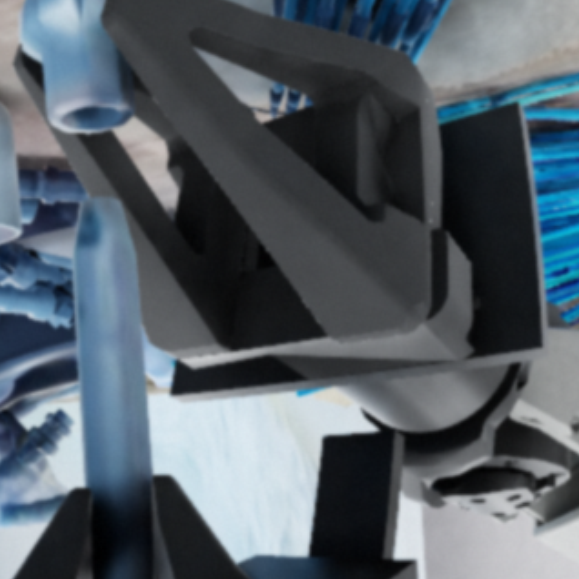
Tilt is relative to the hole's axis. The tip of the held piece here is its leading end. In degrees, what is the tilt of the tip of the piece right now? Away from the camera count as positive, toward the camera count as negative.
+4°
